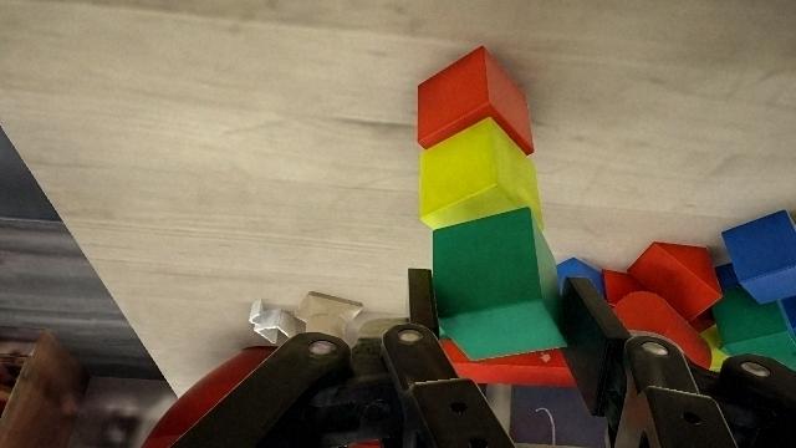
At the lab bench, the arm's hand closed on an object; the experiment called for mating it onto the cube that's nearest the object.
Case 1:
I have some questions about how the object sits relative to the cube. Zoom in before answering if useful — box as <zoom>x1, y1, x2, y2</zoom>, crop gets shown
<zoom>370, 70, 690, 390</zoom>
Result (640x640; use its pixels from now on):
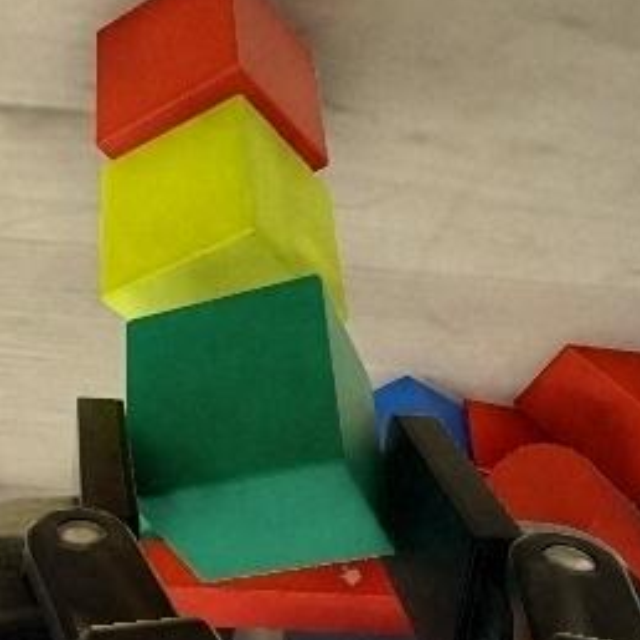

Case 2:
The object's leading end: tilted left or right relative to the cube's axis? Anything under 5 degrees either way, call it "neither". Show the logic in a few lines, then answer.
Leading end at [251, 349]
20 mm back along its center line: [260, 468]
If it were straight, that would be at [261, 469]
The difference has a component of 0.5 px left
At about 7.24 px/mm, that's 0.5 / 7.24 = 0.1 mm
Its back end leans asin(0.1 / 20) = 0° that way
=> neither

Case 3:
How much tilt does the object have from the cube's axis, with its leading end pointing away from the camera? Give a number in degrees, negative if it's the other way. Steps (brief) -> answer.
Leading end at [251, 349]
20 mm back along its center line: [260, 468]
If it were straight, that would be at [261, 469]
The difference has a component of 0.5 px towards the camera
At about 3.33 px/mm, that's 0.5 / 3.33 = 0.2 mm
Its back end leans asin(0.2 / 20) = 1° that way, so its leading end points away from the camera
=> 1

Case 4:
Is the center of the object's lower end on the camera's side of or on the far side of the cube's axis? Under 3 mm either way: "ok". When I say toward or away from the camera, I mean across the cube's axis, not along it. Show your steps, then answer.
Leading end at [251, 349], cube at [225, 312]
Gap along the axis ≈ 11.5 mm
Pushed straight on, it lands at [246, 287]
Its miss has a component of 23.3 px towards the camera
Scale that way ≈ 3.69 px/mm
Offset = 23.3 / 3.69 = 6.3 mm
=> camera's side

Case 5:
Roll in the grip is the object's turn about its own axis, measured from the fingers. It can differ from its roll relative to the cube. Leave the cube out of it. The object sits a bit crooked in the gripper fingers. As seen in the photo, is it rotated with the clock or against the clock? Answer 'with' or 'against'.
against

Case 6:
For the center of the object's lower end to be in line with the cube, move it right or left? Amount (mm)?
left, 3.4 mm

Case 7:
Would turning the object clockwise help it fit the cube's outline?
No.

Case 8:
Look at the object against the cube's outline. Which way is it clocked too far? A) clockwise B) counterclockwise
A

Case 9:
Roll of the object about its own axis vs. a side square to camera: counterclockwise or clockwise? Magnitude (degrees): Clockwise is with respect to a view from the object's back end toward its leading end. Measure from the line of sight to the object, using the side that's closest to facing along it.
counterclockwise, 16 degrees
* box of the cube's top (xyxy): [97, 230, 352, 381]
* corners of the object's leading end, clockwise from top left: [123, 318], [319, 270], [371, 378], [194, 415]
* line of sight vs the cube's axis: 55 degrees
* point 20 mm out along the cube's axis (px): [233, 421]
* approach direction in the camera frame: [0.03, -0.81, 0.58]
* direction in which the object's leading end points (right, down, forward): [0.03, -0.81, 0.59]
